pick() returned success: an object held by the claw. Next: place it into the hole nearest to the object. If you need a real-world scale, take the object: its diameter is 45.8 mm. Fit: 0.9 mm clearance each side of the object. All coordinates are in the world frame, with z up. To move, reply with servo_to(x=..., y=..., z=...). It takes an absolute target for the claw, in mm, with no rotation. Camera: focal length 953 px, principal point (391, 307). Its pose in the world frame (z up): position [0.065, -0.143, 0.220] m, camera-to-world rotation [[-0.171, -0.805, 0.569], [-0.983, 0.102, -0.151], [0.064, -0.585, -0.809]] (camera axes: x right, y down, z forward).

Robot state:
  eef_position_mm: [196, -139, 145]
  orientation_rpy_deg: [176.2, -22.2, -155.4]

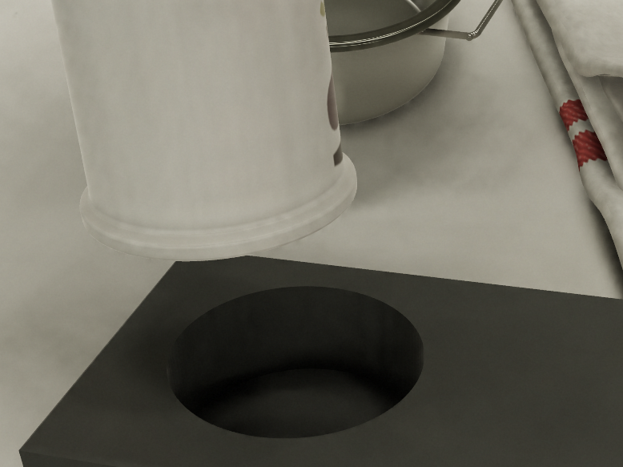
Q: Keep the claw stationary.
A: servo_to(x=196, y=-139, z=145)

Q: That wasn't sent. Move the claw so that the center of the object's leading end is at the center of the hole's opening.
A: servo_to(x=182, y=-150, z=116)
